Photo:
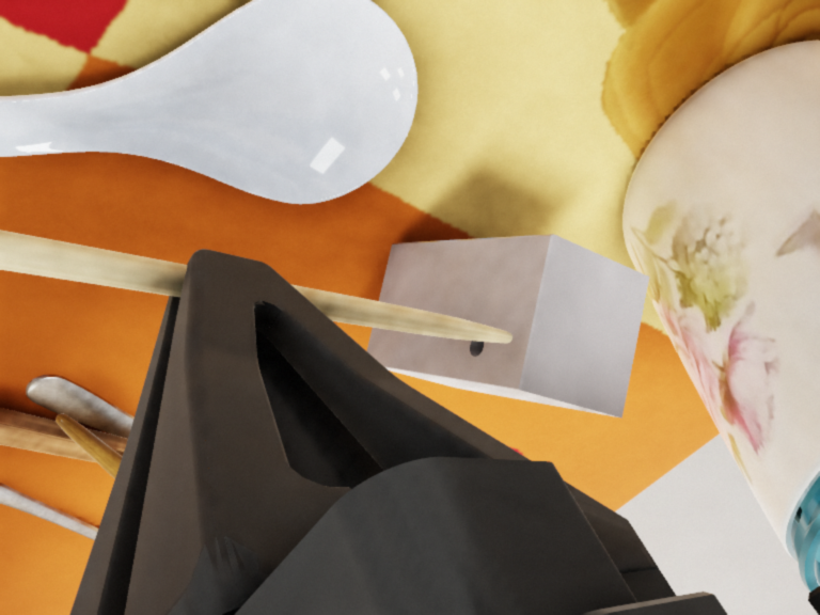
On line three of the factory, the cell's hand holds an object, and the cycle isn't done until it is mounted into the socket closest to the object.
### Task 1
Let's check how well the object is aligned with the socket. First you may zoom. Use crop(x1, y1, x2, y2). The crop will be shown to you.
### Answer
crop(370, 220, 590, 440)
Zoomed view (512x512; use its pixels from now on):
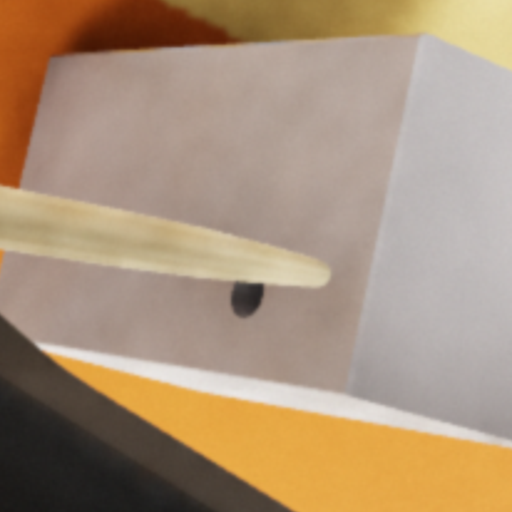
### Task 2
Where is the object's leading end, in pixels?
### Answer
(323, 274)
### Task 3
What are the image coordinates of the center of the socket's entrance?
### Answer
(247, 294)
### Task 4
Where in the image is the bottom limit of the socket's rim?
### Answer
(240, 317)
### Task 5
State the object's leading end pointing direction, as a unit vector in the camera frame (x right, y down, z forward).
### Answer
[0.71, 0.13, 0.69]
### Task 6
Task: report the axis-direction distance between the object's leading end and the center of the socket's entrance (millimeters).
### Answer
2.9
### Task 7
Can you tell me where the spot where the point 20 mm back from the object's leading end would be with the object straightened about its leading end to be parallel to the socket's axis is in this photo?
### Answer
(175, 226)
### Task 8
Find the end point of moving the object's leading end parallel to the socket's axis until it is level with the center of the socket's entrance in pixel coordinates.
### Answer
(343, 280)
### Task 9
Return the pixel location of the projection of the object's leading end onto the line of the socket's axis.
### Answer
(227, 288)
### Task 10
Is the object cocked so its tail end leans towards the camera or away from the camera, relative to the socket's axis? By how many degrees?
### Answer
9° towards
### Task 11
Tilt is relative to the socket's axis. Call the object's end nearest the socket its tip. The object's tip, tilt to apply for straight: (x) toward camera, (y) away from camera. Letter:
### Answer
x
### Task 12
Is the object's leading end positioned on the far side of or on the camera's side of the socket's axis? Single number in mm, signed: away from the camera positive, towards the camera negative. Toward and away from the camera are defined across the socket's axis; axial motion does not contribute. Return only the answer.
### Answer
-13.9
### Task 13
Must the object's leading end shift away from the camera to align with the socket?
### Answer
Yes
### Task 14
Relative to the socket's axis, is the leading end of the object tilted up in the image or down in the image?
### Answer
Up
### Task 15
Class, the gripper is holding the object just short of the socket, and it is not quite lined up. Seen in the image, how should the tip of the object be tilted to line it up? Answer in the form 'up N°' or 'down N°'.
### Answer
down 5°
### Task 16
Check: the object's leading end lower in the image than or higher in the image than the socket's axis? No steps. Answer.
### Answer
Higher
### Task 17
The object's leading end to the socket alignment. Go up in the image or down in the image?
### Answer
Down
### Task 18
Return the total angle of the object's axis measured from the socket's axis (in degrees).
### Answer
10
